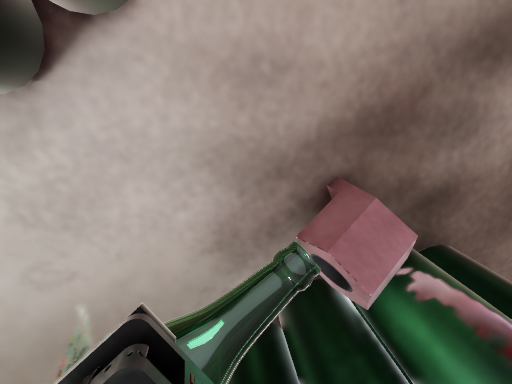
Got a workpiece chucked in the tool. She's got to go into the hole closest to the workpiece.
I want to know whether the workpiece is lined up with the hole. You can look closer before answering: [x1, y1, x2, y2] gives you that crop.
[170, 134, 420, 384]
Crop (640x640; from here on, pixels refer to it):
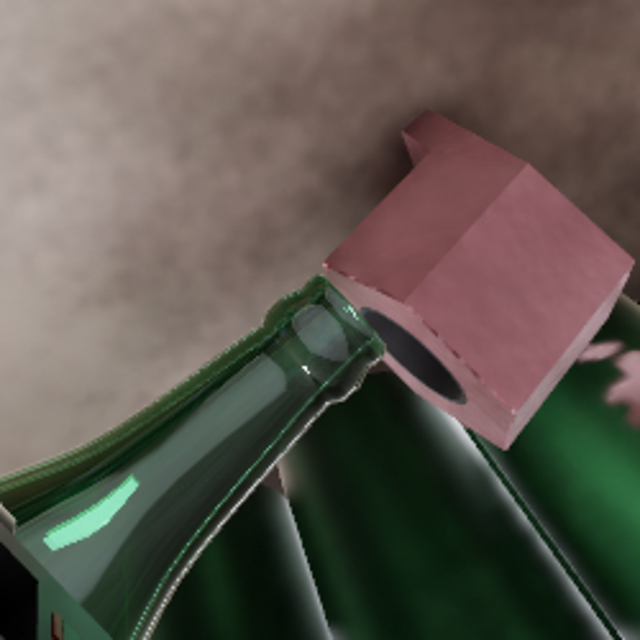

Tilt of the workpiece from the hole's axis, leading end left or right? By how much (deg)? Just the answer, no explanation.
Right, 6°

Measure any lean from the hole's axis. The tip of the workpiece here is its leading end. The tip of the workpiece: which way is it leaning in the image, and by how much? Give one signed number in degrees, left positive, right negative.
-6°

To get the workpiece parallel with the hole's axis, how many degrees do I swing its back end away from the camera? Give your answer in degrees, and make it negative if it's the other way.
-9

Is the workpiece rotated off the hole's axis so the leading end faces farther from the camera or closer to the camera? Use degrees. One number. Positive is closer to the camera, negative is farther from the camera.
+9

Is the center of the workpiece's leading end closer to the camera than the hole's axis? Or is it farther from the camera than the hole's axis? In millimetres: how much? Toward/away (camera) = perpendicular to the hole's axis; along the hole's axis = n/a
Can't tell exactly from this view: probably between 12.0 mm closer and 0.0 mm. A closer look or another angle would help.
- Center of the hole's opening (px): (410, 354)
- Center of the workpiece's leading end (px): (352, 310)
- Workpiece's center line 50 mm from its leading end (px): (205, 441)
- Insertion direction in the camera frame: [0.72, -0.65, 0.26]
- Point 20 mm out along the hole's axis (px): (358, 414)
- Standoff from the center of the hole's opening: 2.6 mm
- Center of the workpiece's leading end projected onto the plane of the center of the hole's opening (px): (359, 303)
